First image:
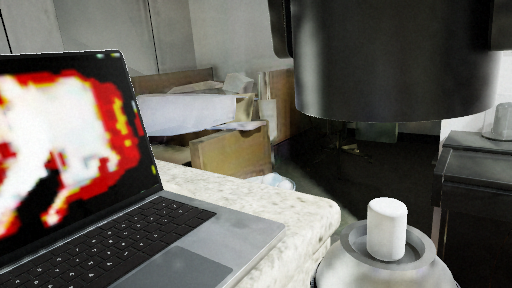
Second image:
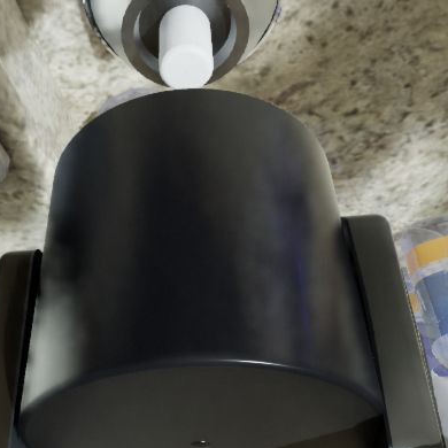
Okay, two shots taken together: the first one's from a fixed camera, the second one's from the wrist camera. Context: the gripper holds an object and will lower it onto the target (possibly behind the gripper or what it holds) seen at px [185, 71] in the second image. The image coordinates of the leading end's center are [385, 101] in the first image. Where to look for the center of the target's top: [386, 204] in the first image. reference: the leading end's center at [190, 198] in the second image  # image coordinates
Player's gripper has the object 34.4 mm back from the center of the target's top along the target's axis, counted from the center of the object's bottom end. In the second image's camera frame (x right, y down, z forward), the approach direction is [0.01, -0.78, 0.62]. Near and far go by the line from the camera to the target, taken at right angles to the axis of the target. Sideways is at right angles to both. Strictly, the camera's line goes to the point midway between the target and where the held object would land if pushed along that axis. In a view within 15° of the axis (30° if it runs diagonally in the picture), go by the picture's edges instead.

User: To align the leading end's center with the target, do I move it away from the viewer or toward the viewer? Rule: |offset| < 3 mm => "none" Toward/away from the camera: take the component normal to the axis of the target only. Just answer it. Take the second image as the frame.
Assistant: Toward
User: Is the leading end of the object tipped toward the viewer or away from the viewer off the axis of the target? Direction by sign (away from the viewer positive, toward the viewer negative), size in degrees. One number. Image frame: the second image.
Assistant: -1.4
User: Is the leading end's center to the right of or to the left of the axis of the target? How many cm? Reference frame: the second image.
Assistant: 0.0 cm
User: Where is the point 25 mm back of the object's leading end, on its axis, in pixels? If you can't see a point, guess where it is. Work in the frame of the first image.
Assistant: [387, 7]
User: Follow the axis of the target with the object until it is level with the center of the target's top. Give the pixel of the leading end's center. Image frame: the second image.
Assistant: [186, 85]
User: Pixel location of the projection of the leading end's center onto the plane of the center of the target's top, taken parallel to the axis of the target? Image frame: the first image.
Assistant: [381, 208]
